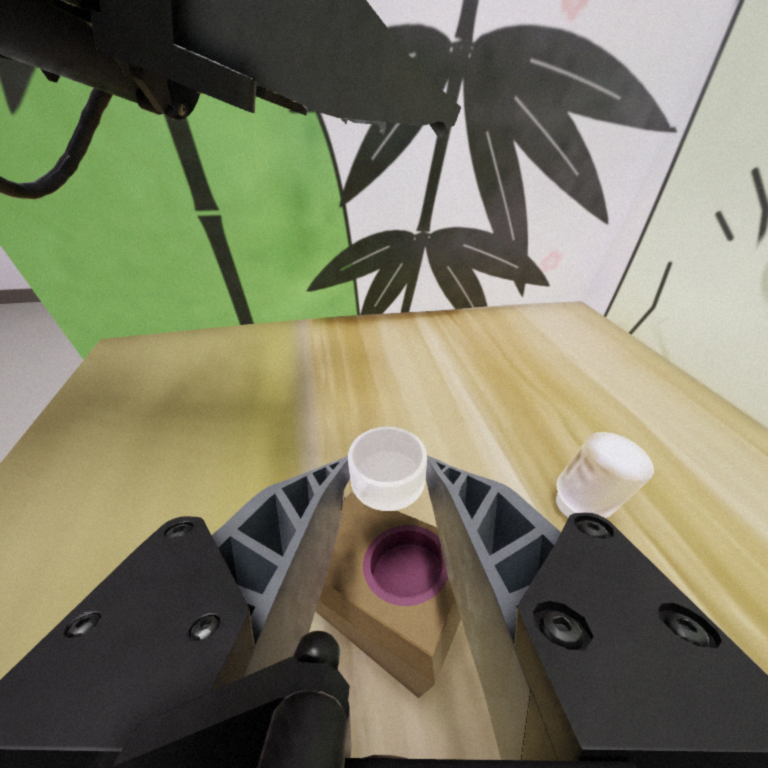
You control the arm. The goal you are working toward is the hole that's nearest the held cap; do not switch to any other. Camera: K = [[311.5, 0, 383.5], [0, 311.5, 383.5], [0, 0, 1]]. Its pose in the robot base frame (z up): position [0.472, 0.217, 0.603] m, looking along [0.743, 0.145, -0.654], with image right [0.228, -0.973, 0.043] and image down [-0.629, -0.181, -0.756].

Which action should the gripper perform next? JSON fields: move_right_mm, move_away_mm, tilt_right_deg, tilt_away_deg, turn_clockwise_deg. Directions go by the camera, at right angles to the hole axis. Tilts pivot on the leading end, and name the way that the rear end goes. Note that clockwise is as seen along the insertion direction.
{"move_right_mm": 2.5, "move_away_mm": -3.8, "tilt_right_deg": -5, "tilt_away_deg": 13, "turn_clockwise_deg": 0}
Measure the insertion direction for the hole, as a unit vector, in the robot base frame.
[-0.26, -0.23, -0.94]
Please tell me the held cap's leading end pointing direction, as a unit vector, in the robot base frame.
[-0.08, -0.08, -0.99]
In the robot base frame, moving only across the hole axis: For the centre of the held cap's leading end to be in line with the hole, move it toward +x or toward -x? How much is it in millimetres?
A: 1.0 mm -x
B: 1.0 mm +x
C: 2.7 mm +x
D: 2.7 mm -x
D
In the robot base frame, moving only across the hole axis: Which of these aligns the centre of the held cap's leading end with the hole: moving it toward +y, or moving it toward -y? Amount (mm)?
3.4 mm -y
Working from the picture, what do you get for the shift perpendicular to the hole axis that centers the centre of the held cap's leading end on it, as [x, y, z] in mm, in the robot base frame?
[-2.7, -3.4, 1.6]
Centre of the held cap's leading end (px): (387, 478)
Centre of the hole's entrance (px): (406, 560)
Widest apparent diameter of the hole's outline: 73 px
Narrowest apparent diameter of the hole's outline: 66 px
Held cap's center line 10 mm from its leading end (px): (387, 460)
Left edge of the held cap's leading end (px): (350, 482)
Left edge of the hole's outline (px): (370, 566)
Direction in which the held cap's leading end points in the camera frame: [0.02, 0.81, 0.58]
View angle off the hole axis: 37.8°
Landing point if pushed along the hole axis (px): (399, 553)
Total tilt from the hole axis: 14.0°
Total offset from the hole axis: 4.6 mm
